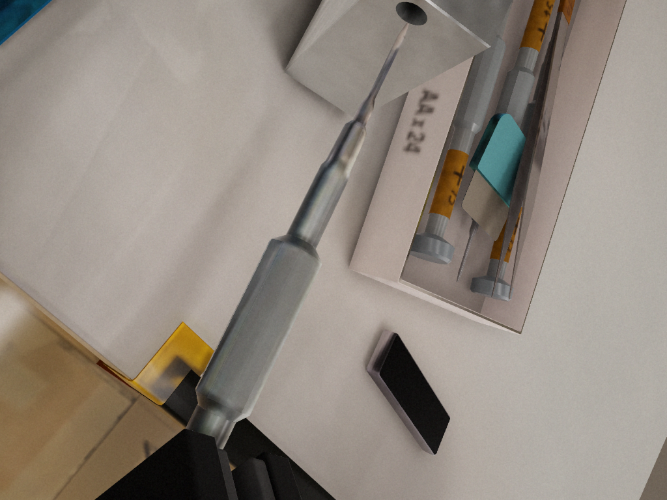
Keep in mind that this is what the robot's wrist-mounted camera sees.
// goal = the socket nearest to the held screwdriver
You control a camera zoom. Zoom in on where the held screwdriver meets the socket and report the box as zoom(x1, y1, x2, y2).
zoom(360, 0, 510, 150)
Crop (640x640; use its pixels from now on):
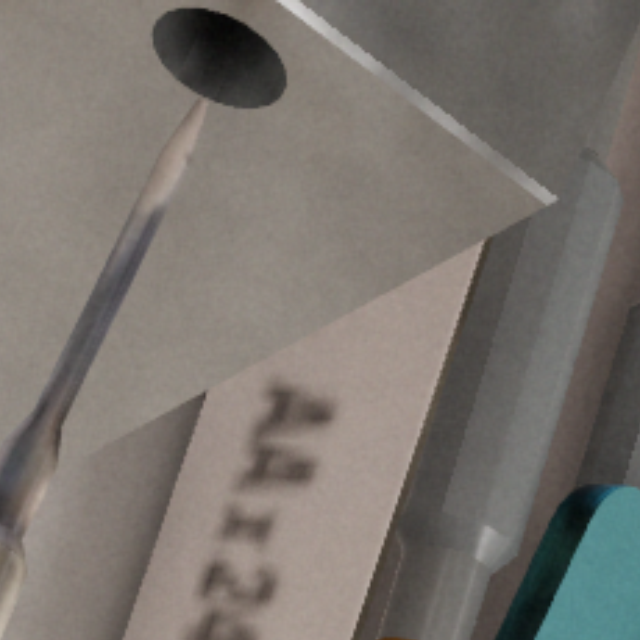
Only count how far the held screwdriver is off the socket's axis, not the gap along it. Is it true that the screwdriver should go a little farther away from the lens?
No
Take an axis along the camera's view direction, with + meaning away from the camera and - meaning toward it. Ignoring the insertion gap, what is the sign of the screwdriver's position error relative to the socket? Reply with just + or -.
+
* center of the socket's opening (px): (219, 59)
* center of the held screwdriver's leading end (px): (202, 102)
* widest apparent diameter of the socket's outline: 147 px
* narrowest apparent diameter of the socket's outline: 84 px
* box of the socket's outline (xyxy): [152, 7, 286, 108]
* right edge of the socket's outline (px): (284, 93)
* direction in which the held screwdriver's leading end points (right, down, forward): [0.42, -0.89, 0.20]
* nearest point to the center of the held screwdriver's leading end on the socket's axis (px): (207, 81)
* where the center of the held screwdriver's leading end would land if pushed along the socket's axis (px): (213, 80)
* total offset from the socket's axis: 0.18 cm
